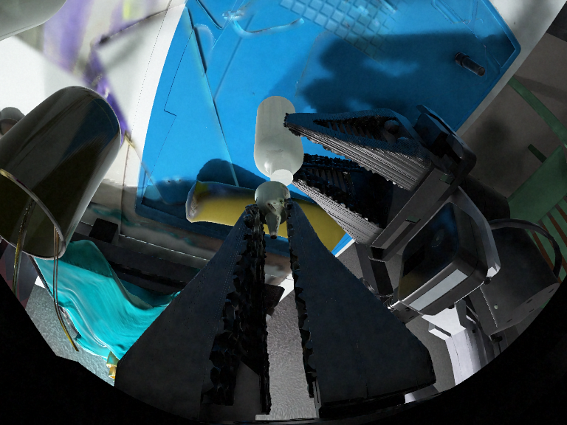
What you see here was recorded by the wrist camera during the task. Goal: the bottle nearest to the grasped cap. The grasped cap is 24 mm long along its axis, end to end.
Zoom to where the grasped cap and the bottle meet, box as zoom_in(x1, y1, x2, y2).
zoom_in(210, 100, 340, 230)
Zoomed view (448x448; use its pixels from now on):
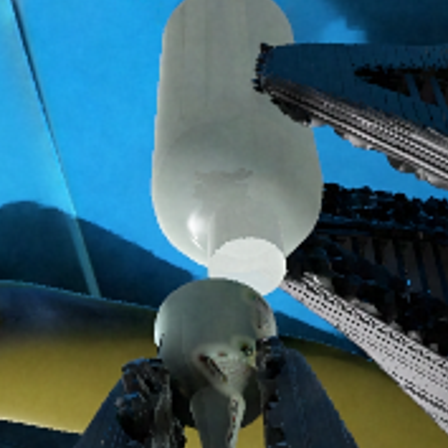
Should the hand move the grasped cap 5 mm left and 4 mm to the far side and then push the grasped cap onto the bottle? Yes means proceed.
No. That move goes the wrong way. Tilt the grasped cap's back end 3.7° to the far side, pivoting on its leading end. Move the grasped cap 5 mm right and 4 mm to the far side. Then guide it straight on.
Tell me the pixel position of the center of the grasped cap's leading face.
(215, 326)
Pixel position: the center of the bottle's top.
(247, 269)
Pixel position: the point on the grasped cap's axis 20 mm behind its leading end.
(217, 445)
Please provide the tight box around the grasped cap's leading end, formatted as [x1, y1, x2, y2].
[155, 277, 275, 371]
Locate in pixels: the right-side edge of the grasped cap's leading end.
(276, 323)
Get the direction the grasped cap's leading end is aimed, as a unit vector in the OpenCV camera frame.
[-0.04, -0.68, 0.73]
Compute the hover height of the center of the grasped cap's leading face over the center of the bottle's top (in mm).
15 mm
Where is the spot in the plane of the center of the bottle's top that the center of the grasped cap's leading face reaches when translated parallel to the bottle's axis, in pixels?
(212, 250)
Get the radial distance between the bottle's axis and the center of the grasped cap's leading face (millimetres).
6 mm
